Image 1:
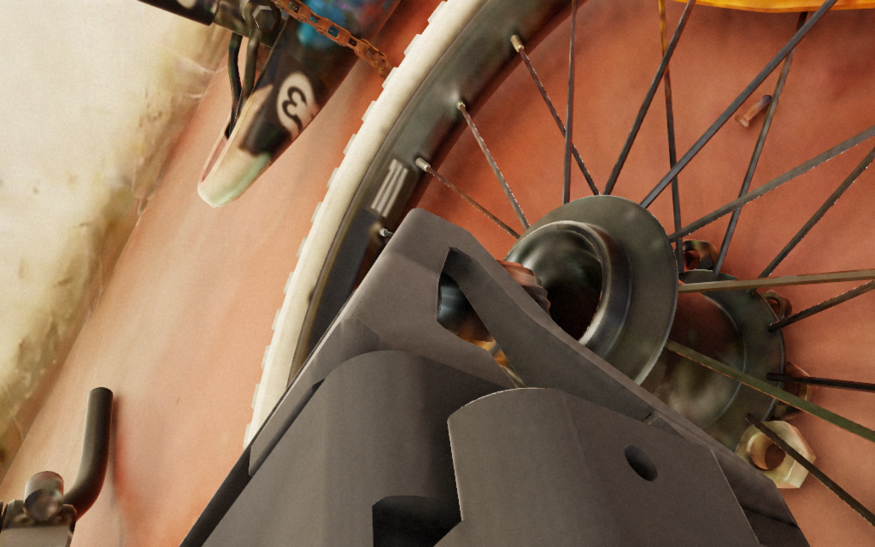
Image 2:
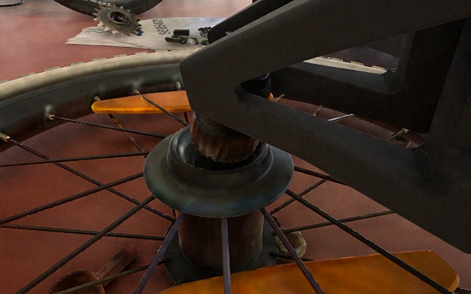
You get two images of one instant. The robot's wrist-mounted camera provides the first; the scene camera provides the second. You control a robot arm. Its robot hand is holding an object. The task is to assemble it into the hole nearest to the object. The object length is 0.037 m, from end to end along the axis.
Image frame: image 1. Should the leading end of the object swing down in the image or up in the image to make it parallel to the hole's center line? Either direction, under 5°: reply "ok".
Down

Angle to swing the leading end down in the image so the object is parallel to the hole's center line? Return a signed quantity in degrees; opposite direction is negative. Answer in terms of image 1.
12

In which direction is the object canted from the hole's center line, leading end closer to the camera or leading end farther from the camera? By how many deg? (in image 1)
7° farther

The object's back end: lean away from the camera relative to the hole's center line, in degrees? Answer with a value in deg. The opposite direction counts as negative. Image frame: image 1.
-7

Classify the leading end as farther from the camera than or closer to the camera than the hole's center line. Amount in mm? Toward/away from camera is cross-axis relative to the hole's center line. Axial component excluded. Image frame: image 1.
0.3 mm farther

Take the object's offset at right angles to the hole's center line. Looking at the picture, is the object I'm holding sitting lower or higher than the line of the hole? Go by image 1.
lower
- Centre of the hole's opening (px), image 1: (540, 295)
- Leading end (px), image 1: (515, 315)
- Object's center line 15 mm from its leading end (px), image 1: (468, 309)
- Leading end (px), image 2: (223, 142)
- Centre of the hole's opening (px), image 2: (219, 141)
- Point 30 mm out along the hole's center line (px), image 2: (218, 64)
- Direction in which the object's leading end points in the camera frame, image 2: [-0.20, 0.71, 0.68]
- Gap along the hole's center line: 4.1 mm
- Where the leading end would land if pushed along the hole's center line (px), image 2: (223, 151)
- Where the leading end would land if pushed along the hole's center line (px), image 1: (527, 320)
